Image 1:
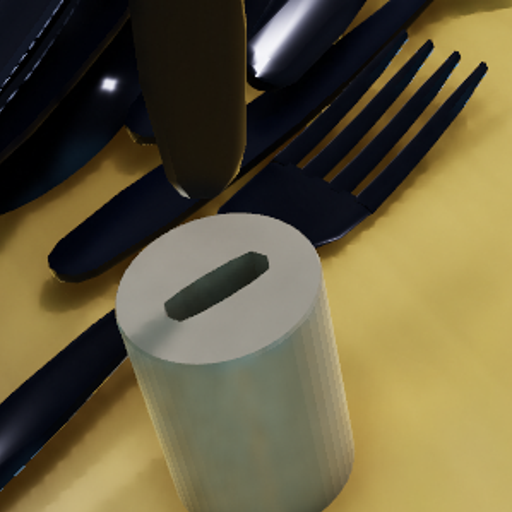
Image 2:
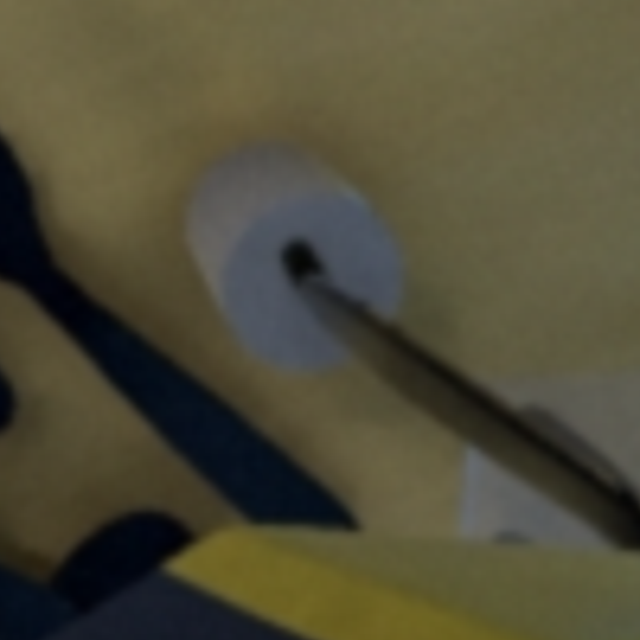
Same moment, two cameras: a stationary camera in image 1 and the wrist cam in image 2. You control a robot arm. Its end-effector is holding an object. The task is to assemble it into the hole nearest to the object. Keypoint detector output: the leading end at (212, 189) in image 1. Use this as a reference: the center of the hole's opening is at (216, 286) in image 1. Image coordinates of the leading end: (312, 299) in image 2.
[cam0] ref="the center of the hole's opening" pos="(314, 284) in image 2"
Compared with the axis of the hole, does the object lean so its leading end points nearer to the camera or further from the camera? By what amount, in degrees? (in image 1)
further, 6°
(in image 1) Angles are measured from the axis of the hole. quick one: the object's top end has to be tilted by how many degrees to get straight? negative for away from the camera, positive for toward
-6°
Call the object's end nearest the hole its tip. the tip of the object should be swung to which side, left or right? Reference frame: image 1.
right
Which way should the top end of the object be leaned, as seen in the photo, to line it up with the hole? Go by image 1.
Left
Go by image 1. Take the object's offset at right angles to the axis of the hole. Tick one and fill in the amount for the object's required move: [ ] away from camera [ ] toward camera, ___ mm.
Toward camera, 3 mm
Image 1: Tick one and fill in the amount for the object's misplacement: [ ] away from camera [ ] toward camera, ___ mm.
Away from camera, 3 mm
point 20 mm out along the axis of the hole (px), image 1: (183, 161)
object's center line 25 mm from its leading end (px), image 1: (184, 18)
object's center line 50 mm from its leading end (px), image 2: (456, 406)
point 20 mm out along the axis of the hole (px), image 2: (346, 329)
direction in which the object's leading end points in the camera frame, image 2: [-0.41, -0.24, 0.88]
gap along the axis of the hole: 13 mm
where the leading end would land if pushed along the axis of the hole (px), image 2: (293, 271)
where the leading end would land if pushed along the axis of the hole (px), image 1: (231, 266)
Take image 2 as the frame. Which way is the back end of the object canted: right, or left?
It's canted right.
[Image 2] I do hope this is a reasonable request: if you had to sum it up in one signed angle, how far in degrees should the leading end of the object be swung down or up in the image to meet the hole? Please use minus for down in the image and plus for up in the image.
+4°
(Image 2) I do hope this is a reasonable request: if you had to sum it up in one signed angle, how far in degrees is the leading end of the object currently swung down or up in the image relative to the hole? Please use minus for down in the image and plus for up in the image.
-4°
